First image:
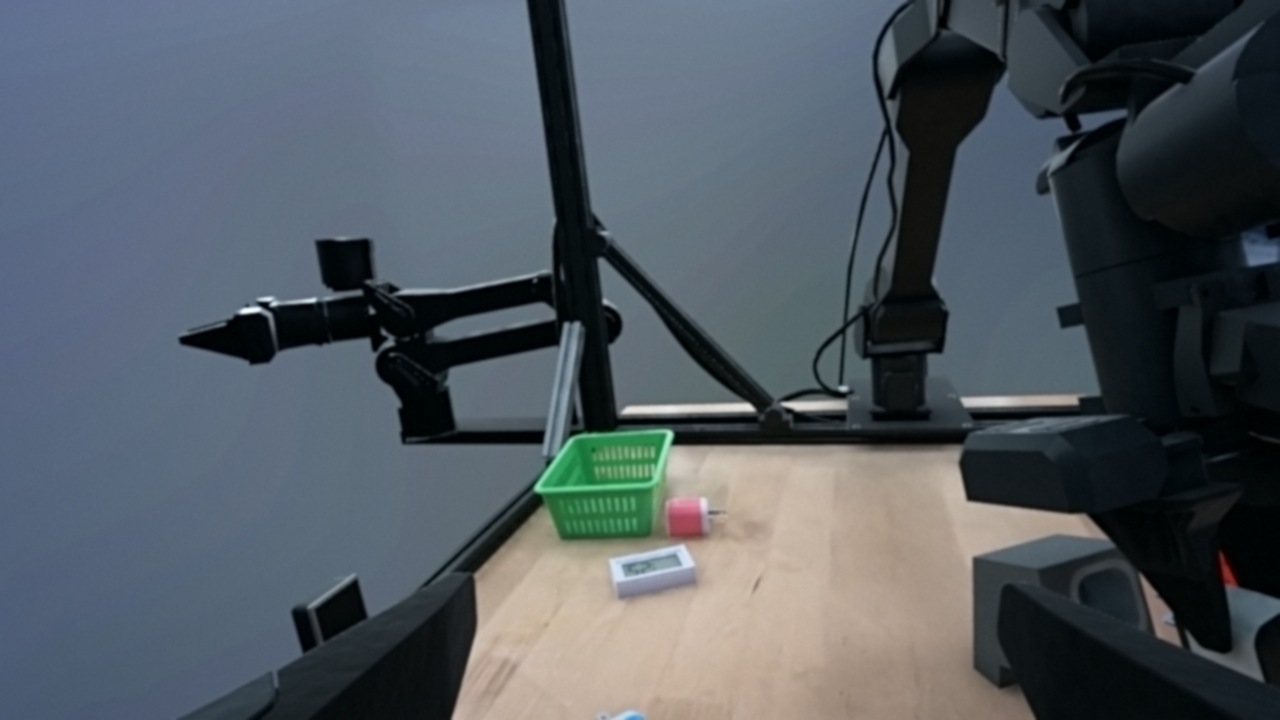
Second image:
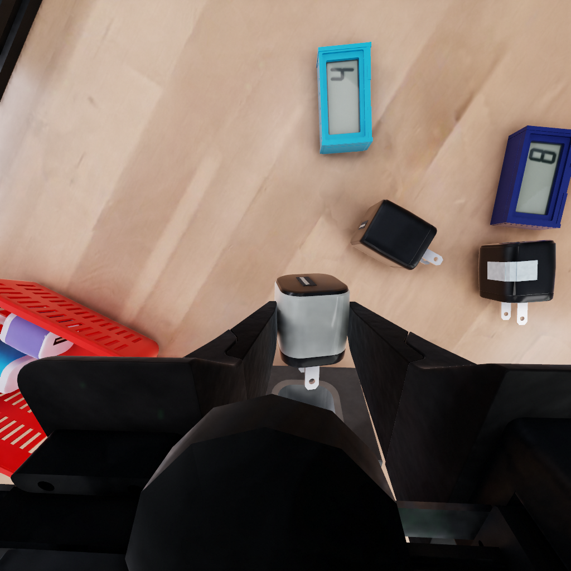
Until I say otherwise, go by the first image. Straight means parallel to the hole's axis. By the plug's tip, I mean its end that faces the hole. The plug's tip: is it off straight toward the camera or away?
Toward, by 4°.
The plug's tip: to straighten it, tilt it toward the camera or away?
Away, by 4°.
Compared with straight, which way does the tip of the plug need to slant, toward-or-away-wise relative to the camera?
Away from the camera
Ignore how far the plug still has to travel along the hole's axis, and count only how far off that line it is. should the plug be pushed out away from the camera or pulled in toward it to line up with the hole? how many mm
pushed out away from the camera, 2 mm
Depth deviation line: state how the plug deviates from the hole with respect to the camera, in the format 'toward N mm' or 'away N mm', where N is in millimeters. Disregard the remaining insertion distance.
toward 2 mm
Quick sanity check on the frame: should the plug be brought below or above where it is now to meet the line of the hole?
Below
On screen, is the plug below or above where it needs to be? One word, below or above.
above
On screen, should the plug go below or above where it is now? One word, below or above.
below
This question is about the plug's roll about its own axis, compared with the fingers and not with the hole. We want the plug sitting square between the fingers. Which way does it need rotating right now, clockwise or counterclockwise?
It needs rotating clockwise, by 13°.
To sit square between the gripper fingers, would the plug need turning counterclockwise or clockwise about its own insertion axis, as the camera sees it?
Clockwise
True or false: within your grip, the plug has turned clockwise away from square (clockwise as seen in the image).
False
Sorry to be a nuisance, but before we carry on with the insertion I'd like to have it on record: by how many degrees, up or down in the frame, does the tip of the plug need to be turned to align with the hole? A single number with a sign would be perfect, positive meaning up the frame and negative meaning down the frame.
-9°
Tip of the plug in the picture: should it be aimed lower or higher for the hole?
lower
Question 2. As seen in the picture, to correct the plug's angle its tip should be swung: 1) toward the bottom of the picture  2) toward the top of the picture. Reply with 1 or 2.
1
